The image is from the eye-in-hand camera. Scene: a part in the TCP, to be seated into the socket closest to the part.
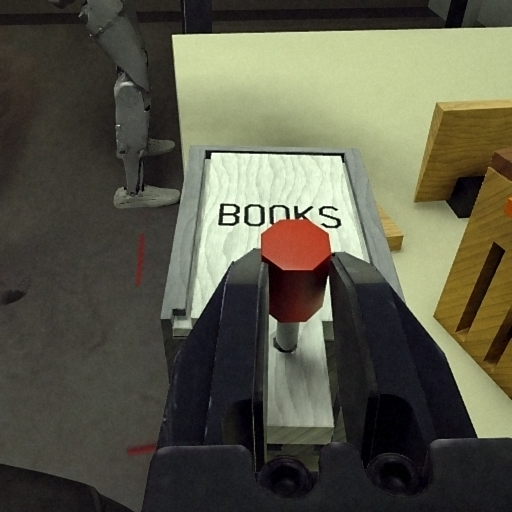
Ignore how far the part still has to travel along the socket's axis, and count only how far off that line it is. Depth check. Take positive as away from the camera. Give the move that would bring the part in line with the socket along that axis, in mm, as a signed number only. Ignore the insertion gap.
+3.4
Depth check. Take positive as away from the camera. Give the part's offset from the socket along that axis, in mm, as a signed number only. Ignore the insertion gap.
-3.4
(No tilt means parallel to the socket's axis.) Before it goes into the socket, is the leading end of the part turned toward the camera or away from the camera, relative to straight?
away
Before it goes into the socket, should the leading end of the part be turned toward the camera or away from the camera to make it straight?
toward
